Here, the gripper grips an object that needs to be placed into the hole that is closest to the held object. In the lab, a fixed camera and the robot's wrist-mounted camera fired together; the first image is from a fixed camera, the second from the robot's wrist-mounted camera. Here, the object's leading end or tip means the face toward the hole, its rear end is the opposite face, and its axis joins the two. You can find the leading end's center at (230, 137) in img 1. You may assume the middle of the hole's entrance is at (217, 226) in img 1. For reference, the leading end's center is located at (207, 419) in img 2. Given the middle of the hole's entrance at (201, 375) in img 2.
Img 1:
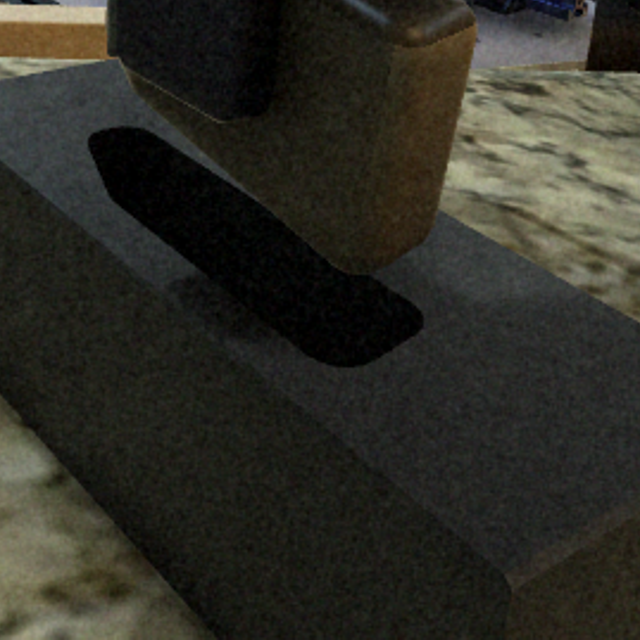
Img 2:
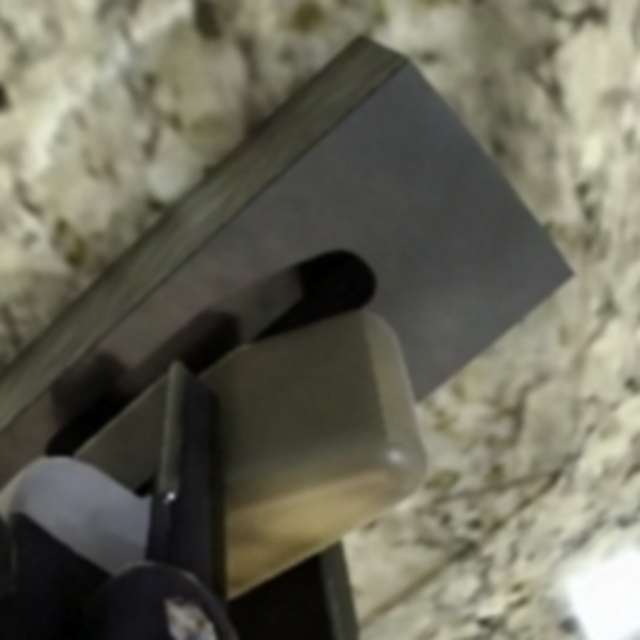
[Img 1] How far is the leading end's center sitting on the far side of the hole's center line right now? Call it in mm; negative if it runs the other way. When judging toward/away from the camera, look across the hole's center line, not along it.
0.6

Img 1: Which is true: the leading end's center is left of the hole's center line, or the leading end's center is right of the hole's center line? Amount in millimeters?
right, 0.6 mm

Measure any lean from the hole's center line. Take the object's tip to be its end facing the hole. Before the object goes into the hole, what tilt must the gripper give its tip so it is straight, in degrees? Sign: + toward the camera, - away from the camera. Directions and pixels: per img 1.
+6°

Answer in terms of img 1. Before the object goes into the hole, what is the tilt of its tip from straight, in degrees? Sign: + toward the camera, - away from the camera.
-6°

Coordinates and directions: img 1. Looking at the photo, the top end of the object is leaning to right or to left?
right
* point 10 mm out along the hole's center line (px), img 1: (225, 146)
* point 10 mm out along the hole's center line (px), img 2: (203, 412)
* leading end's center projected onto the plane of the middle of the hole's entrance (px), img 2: (206, 378)
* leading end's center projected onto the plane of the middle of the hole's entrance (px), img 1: (222, 224)
